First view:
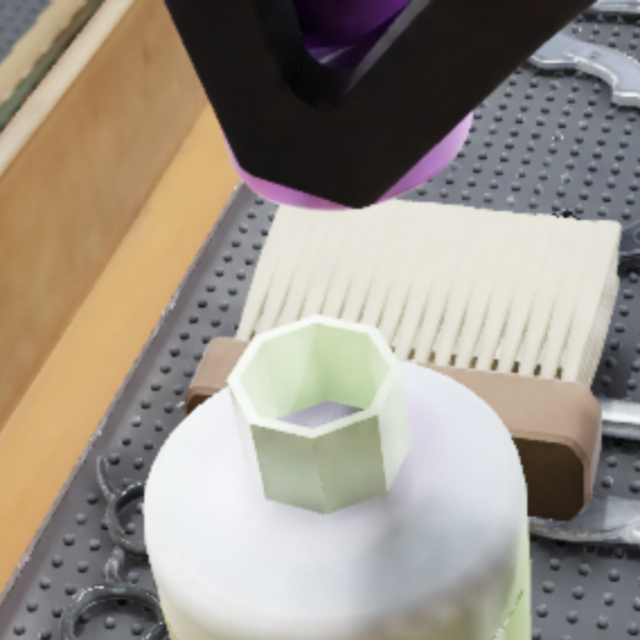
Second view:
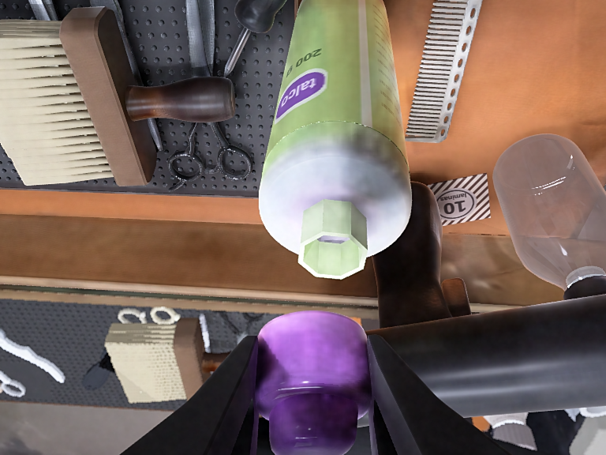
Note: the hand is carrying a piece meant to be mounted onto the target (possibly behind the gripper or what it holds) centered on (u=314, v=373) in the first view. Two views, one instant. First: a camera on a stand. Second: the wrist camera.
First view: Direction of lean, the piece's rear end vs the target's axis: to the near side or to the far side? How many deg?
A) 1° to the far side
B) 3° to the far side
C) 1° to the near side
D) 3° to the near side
D

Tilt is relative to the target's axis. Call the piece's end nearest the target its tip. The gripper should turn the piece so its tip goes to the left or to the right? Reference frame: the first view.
So the tip goes to the left.

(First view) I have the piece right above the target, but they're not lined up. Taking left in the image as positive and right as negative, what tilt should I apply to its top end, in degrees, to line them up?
-6°

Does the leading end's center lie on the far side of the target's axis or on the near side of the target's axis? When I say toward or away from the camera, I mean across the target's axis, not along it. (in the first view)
Far side

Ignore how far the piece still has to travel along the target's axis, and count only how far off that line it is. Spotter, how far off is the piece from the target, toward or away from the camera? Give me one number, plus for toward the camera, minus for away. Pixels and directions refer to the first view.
-1.4 mm

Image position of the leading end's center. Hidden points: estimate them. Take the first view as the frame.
(351, 133)

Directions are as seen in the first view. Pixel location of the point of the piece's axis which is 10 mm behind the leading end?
(334, 59)

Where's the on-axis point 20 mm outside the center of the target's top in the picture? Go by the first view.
(296, 251)

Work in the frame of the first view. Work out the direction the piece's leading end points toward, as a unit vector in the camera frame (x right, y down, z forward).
[0.20, 0.66, 0.73]

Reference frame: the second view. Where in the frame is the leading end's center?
(311, 337)

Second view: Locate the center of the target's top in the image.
(332, 256)

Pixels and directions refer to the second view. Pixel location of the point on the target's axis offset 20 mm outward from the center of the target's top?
(330, 308)

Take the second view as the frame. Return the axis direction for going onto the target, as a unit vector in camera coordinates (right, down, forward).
[0.07, -0.69, 0.72]

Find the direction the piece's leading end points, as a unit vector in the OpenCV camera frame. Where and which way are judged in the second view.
[-0.01, -0.74, 0.67]

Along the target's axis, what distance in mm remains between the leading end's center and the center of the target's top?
34.4 mm

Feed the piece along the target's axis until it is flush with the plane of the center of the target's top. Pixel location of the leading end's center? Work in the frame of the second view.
(318, 240)

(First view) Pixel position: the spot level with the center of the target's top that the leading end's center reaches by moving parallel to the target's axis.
(375, 357)
